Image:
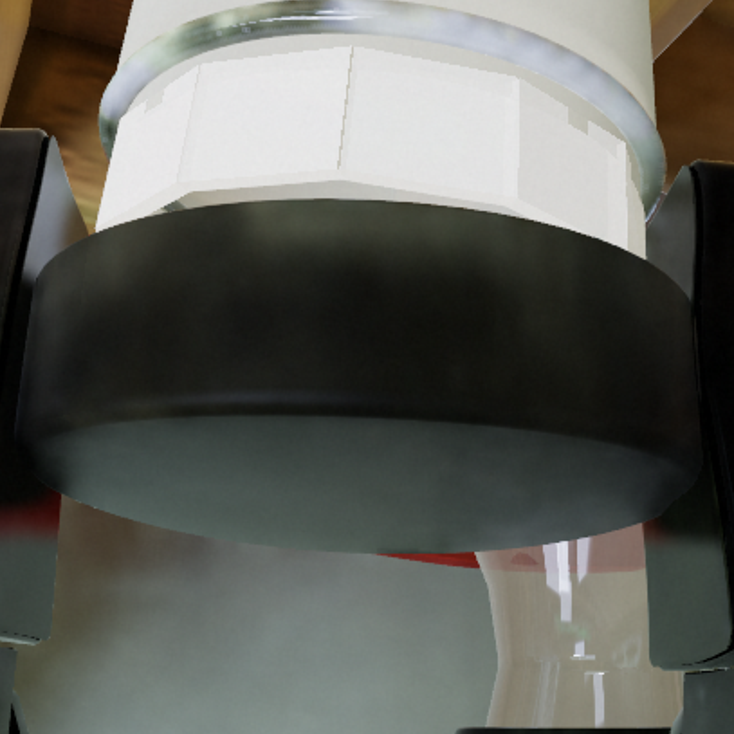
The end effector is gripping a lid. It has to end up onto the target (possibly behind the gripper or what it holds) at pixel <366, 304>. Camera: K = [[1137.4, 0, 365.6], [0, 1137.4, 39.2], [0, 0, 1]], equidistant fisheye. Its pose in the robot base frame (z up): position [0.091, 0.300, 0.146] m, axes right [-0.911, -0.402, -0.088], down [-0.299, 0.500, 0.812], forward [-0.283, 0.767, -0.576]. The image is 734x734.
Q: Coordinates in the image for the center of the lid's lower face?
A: [362, 337]
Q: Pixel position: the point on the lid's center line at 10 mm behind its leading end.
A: [358, 461]
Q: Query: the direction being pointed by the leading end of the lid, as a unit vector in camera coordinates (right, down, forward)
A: [0.03, -0.82, 0.57]
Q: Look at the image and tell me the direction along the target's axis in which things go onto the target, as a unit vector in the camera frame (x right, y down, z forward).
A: [0.09, -0.81, 0.58]
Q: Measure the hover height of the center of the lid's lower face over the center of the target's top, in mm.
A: 4
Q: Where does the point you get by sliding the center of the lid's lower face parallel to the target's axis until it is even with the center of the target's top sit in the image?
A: [366, 296]
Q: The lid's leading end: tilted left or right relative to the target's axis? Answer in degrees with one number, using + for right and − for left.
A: -3.5
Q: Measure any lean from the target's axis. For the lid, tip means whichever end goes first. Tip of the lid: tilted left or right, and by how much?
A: Left by 3.5°
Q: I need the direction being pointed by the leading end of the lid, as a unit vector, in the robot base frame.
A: [0.06, 0.01, -1.00]
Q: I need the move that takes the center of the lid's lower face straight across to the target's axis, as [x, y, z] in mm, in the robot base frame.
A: [-0.8, 1.7, 0.0]
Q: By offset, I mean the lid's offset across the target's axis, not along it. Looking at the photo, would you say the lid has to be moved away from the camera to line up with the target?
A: Yes
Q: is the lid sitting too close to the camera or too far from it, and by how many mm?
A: too close to the camera, 2 mm
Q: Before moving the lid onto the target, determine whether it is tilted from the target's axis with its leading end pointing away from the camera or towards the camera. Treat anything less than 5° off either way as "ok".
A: ok
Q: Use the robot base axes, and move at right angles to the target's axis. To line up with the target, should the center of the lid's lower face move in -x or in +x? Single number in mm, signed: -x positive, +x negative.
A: +1
